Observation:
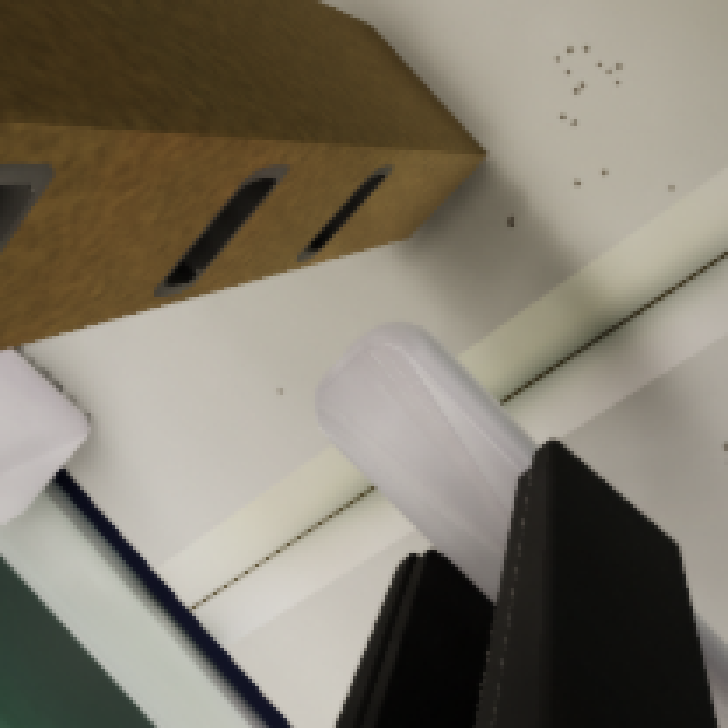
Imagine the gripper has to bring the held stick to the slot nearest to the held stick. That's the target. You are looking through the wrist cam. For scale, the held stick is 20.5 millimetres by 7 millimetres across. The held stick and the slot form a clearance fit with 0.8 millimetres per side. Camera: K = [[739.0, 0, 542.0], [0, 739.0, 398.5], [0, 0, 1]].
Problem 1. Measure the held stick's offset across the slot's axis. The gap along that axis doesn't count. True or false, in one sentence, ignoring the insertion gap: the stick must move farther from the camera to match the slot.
True, it must move farther from the camera.

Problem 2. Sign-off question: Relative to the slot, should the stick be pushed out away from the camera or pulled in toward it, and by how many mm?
Out away from the camera, 11.8 mm

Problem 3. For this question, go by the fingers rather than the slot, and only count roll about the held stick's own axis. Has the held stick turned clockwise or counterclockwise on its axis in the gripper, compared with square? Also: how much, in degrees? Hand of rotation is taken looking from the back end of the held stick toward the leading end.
Clockwise, 0.7°

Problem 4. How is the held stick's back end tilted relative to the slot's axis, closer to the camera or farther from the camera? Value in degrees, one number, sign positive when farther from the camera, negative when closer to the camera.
0.7

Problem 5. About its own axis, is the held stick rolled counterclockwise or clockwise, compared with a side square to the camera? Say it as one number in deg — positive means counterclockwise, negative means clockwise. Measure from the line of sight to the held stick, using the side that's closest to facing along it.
31.9

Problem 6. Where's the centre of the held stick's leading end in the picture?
[344, 352]

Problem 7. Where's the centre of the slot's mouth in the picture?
[219, 233]

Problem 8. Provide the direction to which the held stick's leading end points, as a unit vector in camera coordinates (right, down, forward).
[-0.68, -0.72, -0.12]

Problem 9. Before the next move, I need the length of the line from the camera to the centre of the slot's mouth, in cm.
11.8 cm

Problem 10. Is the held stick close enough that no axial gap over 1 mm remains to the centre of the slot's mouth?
No

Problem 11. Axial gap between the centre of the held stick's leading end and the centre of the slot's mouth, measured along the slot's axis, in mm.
25.5 mm

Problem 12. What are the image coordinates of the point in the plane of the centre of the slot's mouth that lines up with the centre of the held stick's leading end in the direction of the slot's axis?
[202, 206]

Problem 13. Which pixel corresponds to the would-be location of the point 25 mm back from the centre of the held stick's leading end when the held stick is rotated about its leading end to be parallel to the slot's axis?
[476, 487]
